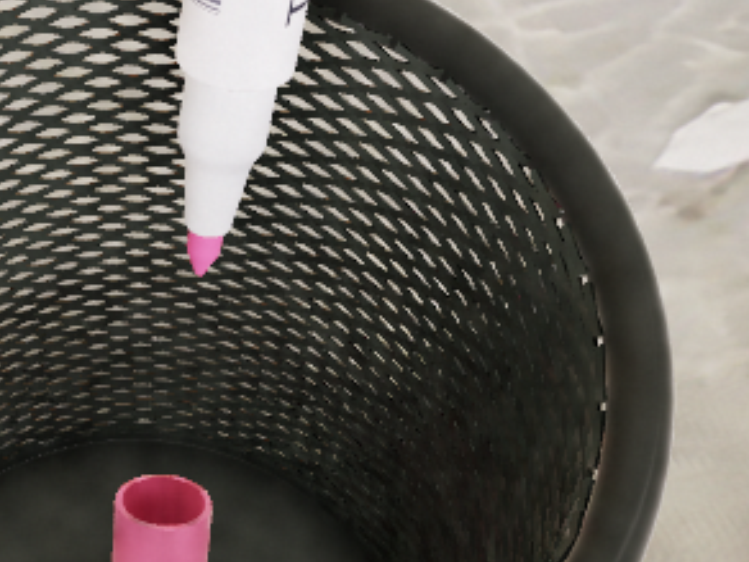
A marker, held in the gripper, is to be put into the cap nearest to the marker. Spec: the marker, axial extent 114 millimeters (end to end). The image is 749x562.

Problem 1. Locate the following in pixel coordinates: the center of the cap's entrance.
[163, 500]
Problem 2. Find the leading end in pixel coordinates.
[199, 273]
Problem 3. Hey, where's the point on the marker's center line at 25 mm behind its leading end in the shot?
[236, 53]
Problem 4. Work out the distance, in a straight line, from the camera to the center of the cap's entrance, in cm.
15.8 cm
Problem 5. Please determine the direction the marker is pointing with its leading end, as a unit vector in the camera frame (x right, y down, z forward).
[-0.06, 0.74, 0.67]
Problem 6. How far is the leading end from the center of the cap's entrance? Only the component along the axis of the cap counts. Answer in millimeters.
27 mm
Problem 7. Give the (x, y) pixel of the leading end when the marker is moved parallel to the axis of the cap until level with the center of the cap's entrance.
[182, 495]
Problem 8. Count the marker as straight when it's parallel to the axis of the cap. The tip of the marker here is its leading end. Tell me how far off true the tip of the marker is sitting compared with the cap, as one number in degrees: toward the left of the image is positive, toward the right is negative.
4°
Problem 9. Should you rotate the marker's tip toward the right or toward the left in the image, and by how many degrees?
Toward the right, 4°
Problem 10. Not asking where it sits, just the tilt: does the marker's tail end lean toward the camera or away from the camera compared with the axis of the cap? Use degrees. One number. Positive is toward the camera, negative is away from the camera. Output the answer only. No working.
11
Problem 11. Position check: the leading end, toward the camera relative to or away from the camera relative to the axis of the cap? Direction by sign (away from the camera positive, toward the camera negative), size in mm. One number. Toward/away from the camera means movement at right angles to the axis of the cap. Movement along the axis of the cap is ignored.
1
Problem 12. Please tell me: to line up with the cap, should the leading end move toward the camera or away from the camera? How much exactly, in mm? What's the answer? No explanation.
toward, 1 mm
